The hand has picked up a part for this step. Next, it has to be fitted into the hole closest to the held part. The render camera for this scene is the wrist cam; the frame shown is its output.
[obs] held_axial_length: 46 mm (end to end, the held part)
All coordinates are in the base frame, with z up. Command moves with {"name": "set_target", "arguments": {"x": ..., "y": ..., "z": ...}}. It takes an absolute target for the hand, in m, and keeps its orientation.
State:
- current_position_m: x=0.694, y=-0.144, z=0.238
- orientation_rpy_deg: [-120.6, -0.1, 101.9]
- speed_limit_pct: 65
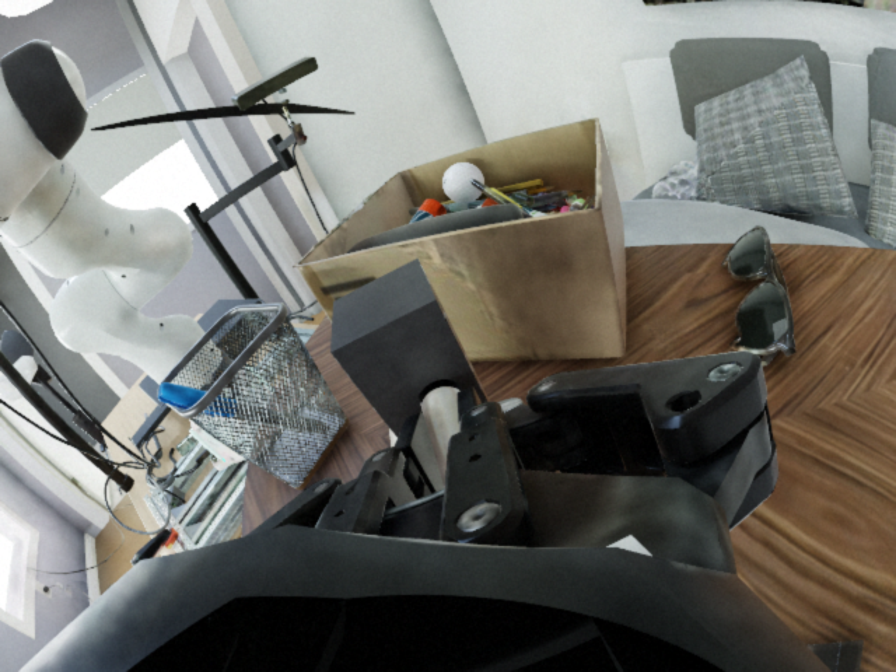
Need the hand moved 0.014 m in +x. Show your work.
Now at x=0.694, y=-0.144, z=0.238
Move by x=0.014, y=0.000, z=0.000
x: 0.694 + 0.014 = 0.708
y: -0.144 + 0.000 = -0.144
z: 0.238 + 0.000 = 0.238
So: {"name": "set_target", "arguments": {"x": 0.708, "y": -0.144, "z": 0.238}}
